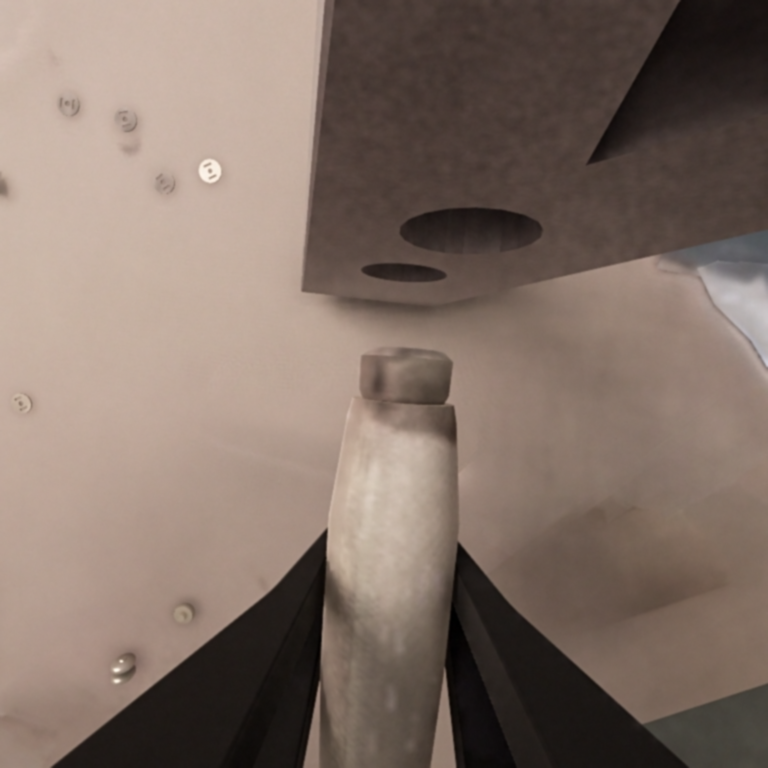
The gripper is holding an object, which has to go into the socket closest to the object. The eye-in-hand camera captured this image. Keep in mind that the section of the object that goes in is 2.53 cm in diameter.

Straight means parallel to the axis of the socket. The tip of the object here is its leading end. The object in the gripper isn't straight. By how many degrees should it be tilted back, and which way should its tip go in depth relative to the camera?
6°, tip toward the camera

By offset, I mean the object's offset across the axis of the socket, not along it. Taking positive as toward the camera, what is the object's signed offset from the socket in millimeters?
-5.3 mm

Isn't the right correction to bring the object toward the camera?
Yes

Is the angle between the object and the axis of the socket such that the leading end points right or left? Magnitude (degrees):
Left, 1°

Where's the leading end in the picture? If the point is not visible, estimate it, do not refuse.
(406, 351)

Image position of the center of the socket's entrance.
(467, 235)

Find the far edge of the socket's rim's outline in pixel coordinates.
(461, 254)

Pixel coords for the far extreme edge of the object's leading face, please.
(409, 354)

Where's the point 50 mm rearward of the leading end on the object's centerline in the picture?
(390, 556)

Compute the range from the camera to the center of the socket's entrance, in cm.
8.1 cm

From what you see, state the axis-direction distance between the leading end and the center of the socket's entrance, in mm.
25.5 mm

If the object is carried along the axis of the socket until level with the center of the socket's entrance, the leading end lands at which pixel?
(416, 241)

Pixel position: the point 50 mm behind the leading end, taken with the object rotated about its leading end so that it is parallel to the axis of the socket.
(390, 544)

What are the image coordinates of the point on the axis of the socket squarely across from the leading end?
(455, 355)
